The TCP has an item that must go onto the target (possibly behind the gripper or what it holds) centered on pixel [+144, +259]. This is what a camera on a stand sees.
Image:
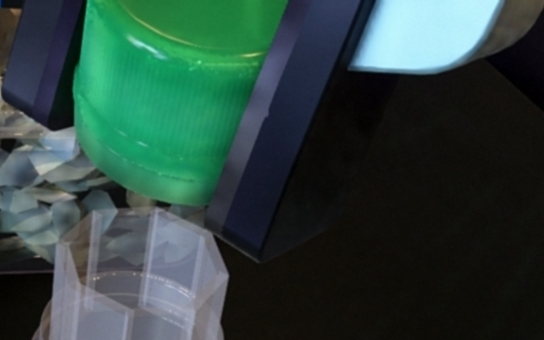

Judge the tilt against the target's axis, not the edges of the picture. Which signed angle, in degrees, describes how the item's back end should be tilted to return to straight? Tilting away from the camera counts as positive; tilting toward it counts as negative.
+4.6°
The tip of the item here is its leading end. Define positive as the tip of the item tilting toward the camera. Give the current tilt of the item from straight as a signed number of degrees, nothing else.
-4.6
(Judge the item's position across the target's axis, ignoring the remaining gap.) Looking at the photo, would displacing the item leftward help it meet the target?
Yes
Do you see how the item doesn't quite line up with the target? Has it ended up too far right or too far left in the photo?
It's ended up too far right.
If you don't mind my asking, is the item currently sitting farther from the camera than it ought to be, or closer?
farther
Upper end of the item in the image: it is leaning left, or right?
right
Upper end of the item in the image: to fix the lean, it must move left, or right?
left
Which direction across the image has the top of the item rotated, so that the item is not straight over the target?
Right
